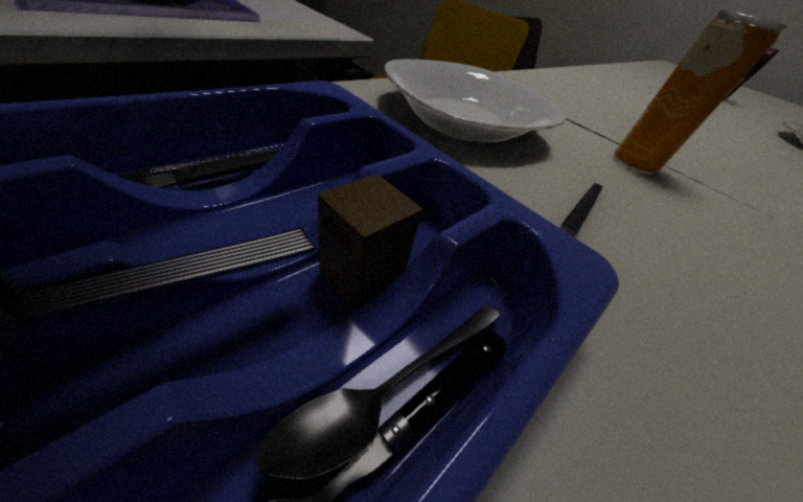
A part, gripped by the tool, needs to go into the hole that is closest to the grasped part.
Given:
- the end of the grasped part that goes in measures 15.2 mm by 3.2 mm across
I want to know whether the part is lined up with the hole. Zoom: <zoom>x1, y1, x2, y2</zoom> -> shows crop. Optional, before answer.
<zoom>150, 140, 390, 380</zoom>
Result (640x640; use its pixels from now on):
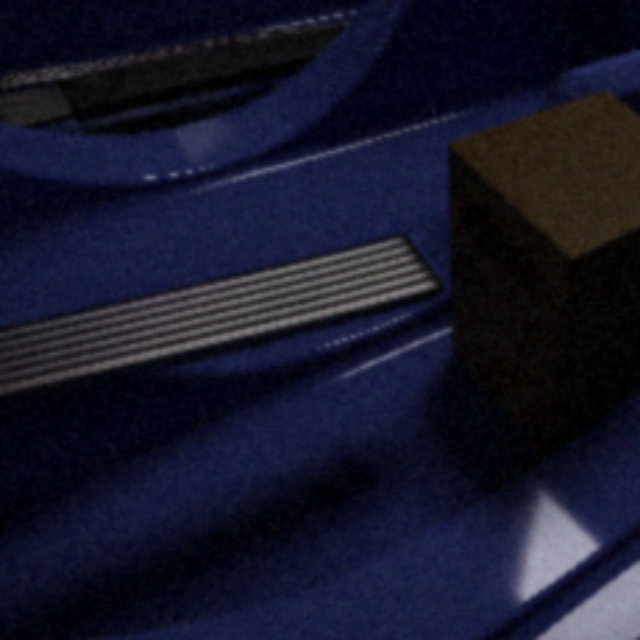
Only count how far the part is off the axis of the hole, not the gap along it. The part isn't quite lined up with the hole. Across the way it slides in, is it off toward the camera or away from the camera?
away
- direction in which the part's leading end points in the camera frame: [0.74, -0.26, 0.61]
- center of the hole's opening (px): [500, 247]
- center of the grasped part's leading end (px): [426, 261]
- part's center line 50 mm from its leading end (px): [84, 347]
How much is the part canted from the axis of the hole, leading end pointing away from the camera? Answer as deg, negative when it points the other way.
1.6
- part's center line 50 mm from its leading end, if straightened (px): [105, 397]
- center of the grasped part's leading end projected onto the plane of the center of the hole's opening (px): [475, 241]
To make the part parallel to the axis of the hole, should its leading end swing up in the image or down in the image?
up
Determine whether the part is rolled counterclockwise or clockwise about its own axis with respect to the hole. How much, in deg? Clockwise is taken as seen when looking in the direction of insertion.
clockwise, 1.3 deg
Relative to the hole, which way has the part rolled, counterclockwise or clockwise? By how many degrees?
clockwise, 1.3 deg
